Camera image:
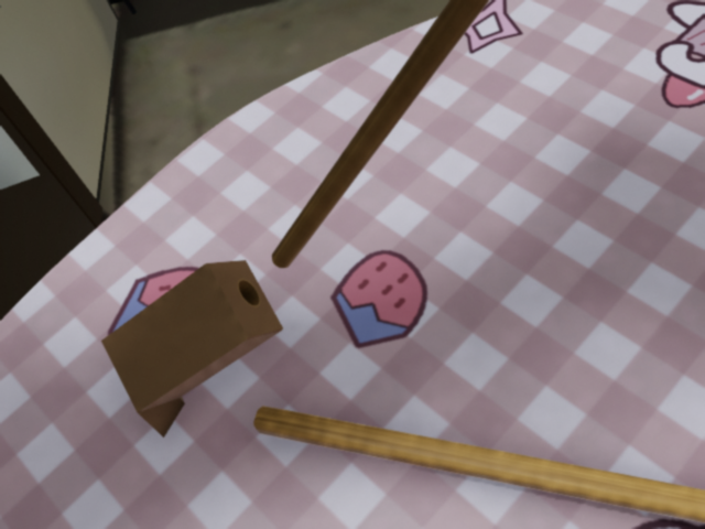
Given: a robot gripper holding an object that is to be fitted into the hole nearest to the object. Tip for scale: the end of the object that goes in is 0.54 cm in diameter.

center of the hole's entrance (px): (249, 292)
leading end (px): (278, 262)
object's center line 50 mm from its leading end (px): (398, 98)
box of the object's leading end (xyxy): [269, 255, 288, 270]
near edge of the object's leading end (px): (274, 266)
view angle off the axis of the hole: 61 degrees
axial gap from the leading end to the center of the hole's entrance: 15 mm
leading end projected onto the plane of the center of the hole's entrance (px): (233, 294)
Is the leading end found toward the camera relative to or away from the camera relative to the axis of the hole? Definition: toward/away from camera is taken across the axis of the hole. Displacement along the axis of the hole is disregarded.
toward
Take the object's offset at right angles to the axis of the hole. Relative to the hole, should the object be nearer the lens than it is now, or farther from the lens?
Farther
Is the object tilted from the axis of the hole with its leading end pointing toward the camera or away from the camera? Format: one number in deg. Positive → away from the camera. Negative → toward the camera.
+9
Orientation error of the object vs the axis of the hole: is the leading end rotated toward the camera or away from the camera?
away
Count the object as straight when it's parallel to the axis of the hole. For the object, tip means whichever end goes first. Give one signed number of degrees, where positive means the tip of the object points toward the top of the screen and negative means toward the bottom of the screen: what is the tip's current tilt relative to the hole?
-16
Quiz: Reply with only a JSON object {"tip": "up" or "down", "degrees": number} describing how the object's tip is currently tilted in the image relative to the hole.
{"tip": "down", "degrees": 16}
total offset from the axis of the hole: 7 mm
